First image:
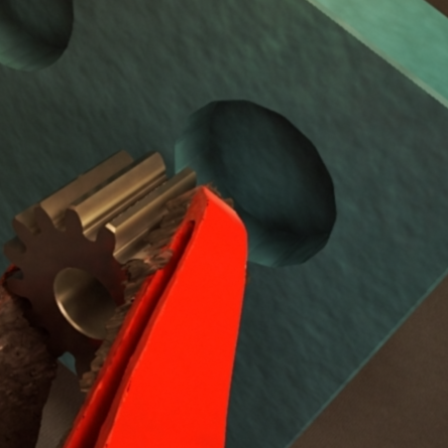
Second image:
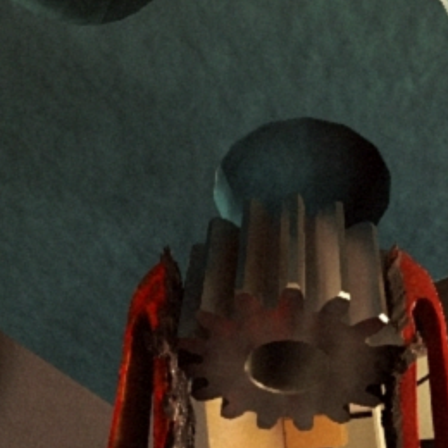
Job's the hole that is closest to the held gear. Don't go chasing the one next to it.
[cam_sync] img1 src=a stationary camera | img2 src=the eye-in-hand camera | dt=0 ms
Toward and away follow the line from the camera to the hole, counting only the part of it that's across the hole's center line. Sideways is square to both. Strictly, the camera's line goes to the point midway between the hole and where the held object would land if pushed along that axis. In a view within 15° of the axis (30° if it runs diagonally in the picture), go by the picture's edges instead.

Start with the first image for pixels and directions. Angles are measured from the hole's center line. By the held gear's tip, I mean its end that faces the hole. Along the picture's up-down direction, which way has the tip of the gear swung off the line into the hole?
Downward
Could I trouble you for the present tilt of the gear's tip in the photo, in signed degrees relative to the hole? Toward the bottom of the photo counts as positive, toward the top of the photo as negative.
+2°
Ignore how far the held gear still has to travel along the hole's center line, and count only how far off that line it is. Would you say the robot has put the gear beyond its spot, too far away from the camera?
Yes
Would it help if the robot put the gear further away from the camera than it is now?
No
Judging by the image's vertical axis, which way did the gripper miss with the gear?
Up
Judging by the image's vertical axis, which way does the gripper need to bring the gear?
Down
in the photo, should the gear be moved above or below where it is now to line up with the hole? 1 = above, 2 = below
2
